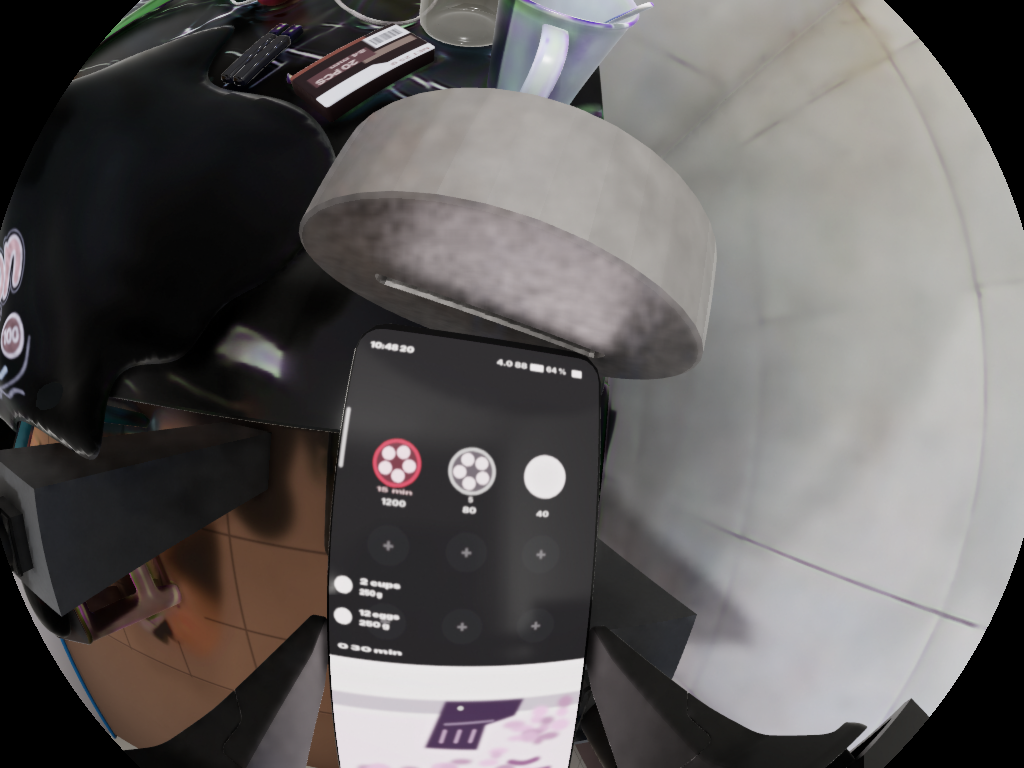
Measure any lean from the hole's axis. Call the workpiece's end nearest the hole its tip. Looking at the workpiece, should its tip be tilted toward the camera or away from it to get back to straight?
toward
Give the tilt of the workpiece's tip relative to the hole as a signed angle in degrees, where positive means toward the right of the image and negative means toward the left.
-11°
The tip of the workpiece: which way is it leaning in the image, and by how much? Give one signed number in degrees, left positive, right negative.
11°
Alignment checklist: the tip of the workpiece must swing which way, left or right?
right
